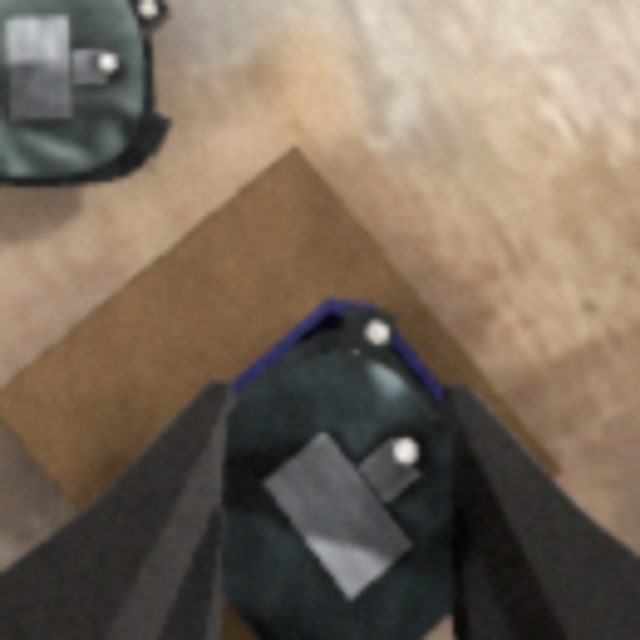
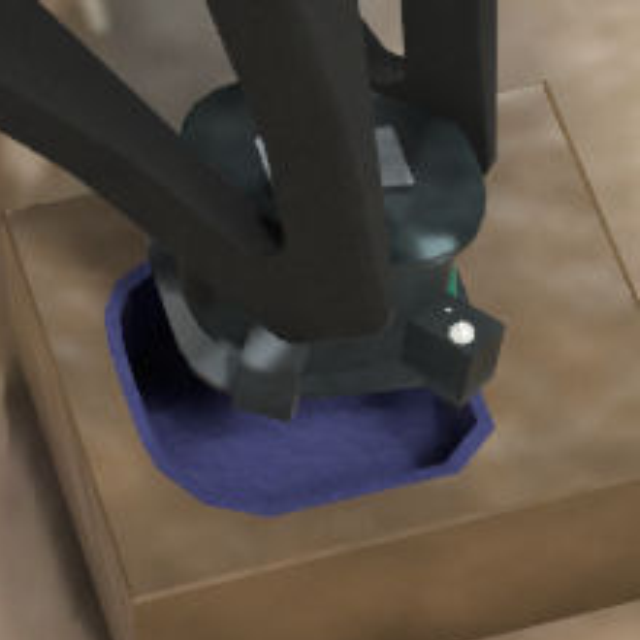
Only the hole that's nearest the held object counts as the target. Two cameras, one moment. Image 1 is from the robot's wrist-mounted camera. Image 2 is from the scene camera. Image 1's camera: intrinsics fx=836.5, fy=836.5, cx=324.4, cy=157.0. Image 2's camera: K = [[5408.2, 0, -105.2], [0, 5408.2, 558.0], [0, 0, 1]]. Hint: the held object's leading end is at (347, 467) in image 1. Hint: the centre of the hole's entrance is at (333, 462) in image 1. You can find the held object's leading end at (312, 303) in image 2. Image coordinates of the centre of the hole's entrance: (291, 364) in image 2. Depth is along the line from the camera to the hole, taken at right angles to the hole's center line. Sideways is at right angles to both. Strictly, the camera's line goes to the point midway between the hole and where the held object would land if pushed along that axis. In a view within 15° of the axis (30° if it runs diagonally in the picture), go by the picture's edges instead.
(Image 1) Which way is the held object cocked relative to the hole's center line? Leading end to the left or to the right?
right

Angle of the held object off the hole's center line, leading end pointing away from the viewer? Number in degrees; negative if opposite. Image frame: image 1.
10

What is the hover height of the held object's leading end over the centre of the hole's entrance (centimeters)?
1.30 cm

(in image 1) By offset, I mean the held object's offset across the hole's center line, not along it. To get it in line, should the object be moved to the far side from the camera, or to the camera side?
To the far side from the camera, 2.6 mm.

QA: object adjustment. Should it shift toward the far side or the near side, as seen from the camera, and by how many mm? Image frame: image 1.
Far side, 2.6 mm

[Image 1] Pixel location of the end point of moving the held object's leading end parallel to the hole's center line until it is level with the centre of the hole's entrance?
(332, 443)

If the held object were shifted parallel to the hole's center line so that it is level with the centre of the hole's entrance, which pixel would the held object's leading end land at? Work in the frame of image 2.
(314, 370)

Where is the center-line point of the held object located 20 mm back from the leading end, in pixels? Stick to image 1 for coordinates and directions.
(348, 501)

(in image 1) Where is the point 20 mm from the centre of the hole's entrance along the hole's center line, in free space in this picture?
(357, 505)

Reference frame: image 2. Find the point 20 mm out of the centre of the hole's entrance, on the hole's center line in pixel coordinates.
(288, 259)
